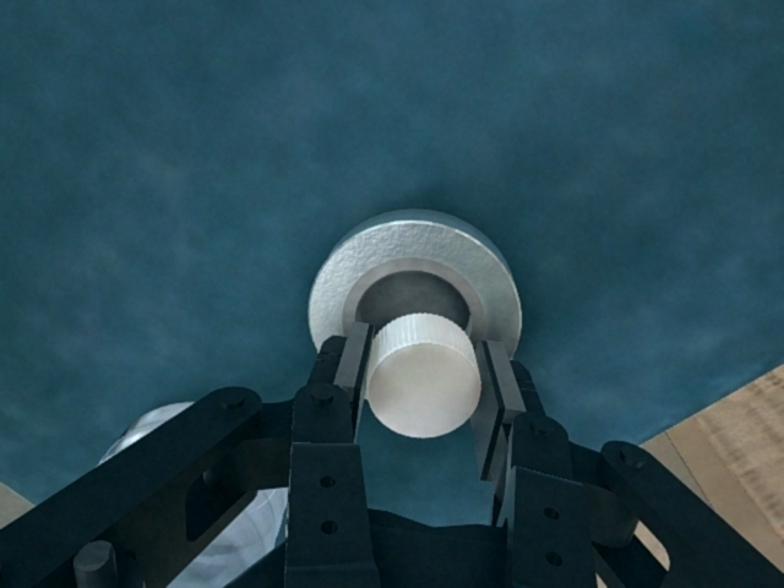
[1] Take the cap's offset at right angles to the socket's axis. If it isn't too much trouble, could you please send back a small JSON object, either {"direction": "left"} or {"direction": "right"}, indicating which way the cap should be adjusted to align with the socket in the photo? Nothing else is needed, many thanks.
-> {"direction": "left"}
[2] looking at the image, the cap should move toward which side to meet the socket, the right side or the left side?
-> the left side
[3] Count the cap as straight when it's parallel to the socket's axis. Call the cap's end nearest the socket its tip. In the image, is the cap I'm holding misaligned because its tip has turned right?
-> No
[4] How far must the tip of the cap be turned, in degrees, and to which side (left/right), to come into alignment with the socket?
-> 6 degrees, right
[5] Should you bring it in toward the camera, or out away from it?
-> In toward the camera
